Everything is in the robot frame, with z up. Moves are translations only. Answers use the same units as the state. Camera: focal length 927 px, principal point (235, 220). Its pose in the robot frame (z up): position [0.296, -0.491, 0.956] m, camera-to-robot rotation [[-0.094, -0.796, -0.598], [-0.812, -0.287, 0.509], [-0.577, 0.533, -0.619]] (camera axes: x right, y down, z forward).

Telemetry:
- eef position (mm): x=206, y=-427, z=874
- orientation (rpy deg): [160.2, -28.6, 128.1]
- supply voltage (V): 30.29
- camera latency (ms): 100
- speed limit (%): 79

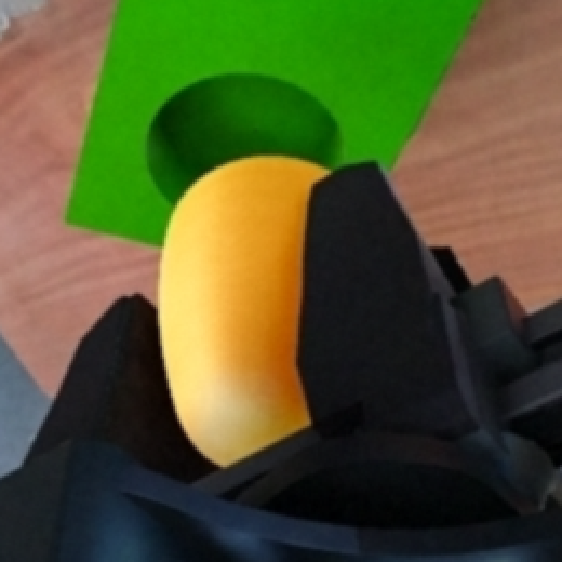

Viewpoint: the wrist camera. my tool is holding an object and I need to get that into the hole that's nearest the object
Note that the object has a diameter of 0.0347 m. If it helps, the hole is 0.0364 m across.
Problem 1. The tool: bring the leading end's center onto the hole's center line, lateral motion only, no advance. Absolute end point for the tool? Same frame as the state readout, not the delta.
x=204, y=-422, z=877
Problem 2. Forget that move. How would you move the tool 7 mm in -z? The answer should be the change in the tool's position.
x=0, y=0, z=-7
